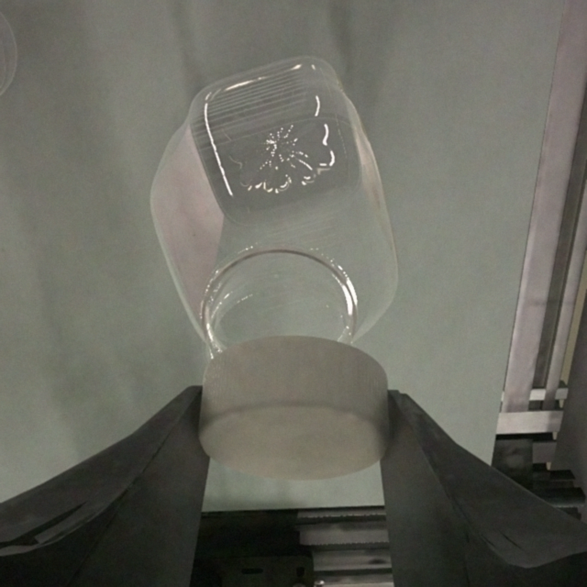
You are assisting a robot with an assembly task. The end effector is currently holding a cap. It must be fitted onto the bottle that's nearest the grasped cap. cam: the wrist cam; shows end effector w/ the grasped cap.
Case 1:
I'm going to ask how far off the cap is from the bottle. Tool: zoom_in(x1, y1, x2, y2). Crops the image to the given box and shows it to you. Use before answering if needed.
zoom_in(160, 190, 480, 510)
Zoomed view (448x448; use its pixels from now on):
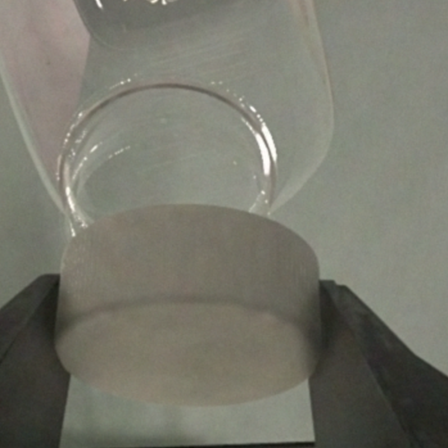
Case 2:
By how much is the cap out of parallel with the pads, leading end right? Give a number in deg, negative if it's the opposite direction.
0.0
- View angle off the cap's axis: 61.9°
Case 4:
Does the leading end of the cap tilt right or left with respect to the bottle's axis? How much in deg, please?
3.6° right
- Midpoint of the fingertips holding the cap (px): (189, 276)
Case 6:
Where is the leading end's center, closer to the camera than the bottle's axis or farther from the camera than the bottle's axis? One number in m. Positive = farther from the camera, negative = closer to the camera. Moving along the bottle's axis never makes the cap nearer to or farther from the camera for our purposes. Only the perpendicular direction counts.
0.000
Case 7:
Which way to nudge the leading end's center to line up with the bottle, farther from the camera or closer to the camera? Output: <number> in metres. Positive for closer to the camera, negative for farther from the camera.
0.000
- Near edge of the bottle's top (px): (164, 133)
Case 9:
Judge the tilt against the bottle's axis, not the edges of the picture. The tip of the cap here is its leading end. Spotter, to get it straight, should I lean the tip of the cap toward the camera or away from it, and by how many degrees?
Away from the camera, 26.1°
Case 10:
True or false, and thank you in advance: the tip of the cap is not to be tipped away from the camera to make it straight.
False
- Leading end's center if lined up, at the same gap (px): (168, 270)
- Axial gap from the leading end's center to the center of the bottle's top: 0.014 m
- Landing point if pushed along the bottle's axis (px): (188, 227)
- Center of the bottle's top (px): (168, 225)
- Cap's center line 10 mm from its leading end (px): (188, 327)
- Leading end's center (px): (190, 271)
